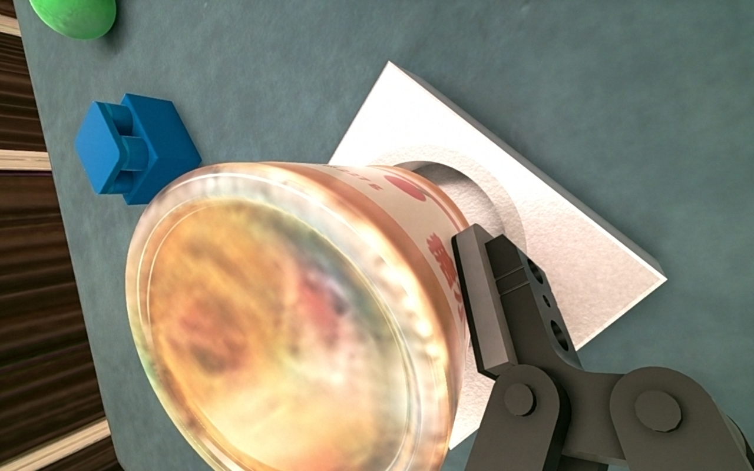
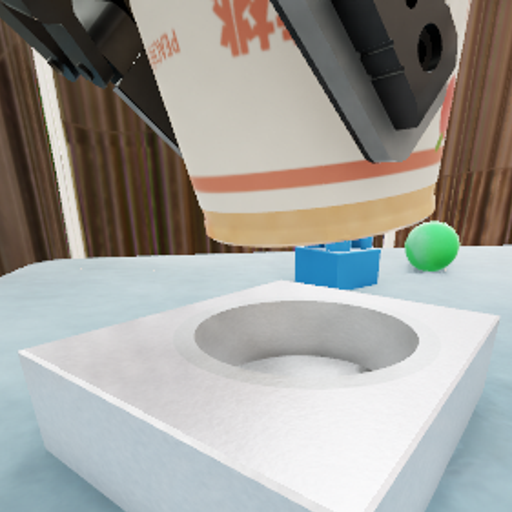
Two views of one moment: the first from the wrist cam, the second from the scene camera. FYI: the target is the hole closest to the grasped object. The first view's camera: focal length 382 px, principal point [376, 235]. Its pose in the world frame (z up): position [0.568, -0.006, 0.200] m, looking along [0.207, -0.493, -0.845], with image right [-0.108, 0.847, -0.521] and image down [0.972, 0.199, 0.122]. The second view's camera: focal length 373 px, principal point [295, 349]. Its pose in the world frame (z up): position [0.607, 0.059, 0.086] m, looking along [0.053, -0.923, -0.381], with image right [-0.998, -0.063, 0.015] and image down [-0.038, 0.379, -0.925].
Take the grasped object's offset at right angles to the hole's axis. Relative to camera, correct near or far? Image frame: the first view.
Far
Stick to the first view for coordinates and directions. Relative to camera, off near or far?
Near
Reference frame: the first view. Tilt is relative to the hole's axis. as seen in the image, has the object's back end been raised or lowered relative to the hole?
it's been lowered.
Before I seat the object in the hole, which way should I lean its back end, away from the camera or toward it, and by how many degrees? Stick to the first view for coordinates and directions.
Away from the camera, by 2.8 degrees.
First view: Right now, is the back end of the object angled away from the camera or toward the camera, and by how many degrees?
Toward the camera, 2.8 degrees
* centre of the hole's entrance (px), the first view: [416, 251]
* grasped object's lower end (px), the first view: [381, 263]
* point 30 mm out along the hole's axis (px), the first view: [384, 263]
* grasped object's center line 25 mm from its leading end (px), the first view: [349, 289]
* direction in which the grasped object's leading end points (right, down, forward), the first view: [0.42, -0.26, 0.87]
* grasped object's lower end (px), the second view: [317, 218]
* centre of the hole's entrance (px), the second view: [305, 328]
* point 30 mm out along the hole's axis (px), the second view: [308, 249]
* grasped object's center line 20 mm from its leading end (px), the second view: [312, 151]
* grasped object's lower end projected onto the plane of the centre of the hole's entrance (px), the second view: [313, 332]
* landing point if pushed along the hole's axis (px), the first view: [426, 247]
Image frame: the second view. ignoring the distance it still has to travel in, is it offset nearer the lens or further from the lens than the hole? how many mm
nearer the lens, 4.9 mm
